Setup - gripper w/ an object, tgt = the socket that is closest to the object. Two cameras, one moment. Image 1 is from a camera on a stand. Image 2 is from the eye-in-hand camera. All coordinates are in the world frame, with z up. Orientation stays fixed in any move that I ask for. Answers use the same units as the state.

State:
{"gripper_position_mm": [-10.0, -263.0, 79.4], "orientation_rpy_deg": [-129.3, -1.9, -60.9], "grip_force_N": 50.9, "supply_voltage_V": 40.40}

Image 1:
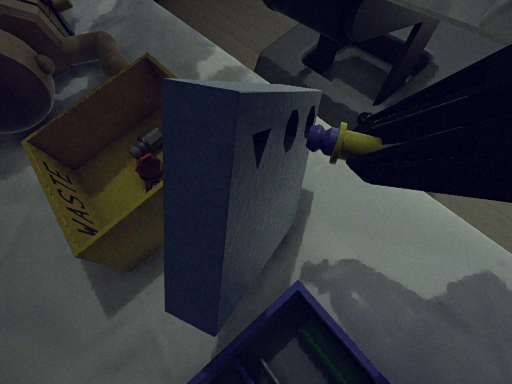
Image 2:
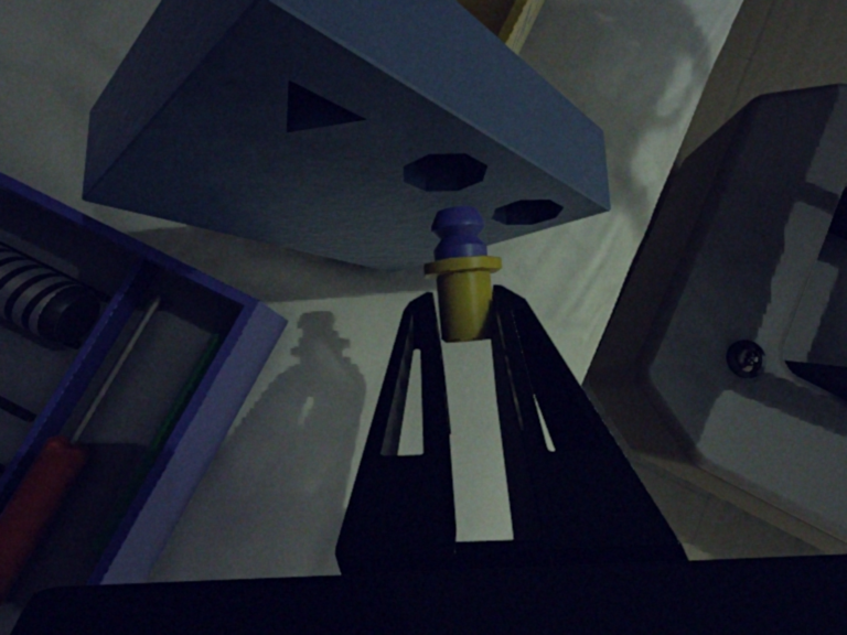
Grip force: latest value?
50.9 N

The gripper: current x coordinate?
-10.0
